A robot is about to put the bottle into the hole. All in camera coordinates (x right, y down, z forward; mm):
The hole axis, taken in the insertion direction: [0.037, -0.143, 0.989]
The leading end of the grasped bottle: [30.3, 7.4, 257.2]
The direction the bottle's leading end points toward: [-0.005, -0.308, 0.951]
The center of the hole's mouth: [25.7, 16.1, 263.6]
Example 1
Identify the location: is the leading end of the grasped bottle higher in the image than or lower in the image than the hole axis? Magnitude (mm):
9.5 mm higher
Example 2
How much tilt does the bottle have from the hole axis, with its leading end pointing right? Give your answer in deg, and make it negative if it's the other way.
-2
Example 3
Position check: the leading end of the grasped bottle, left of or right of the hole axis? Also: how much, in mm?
4.8 mm right
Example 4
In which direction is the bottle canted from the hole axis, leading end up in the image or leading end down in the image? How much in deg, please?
10° up
